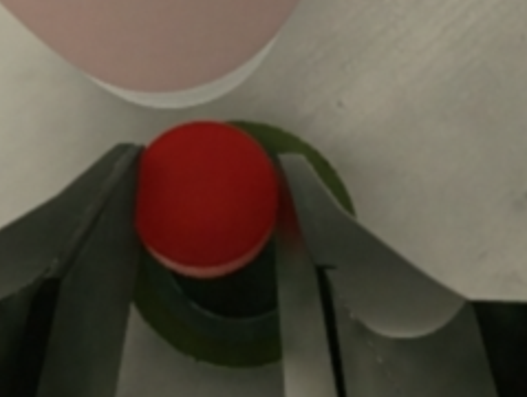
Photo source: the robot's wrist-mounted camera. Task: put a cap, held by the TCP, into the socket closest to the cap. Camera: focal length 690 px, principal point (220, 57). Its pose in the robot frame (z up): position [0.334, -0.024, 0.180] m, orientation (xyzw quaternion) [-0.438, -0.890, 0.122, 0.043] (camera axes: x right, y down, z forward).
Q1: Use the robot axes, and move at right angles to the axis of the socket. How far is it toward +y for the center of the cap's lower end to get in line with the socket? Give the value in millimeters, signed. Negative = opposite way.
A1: 10.5
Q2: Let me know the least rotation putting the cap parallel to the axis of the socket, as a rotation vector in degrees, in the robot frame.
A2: [-6, 9, 0]
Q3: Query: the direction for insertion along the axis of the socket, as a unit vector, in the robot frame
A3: [0.00, 0.00, -1.00]
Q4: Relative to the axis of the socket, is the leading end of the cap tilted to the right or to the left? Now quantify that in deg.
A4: 0°
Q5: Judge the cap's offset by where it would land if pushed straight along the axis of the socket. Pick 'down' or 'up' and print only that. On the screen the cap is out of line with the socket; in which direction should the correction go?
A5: down
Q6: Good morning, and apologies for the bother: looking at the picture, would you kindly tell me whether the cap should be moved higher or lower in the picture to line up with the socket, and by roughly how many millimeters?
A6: Lower, by 7.8 mm
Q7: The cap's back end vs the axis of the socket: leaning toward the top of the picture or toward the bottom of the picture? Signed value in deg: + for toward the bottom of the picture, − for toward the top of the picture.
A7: -11
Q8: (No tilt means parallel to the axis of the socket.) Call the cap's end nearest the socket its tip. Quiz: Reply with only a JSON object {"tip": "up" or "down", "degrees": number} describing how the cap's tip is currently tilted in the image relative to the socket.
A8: {"tip": "down", "degrees": 11}
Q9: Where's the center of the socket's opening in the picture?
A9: (238, 239)
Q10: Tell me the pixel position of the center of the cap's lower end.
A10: (205, 202)
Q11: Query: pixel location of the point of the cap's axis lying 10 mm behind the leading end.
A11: (203, 191)
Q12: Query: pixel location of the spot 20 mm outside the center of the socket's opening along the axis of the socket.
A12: (237, 239)
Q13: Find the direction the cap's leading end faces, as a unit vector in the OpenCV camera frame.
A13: [0.02, 0.43, 0.90]
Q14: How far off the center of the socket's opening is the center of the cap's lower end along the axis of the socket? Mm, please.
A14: Hard to tell when looking along the axis: about 0 to 13 mm. A side view would settle it.
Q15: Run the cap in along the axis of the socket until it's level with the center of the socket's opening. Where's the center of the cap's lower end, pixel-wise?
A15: (206, 203)
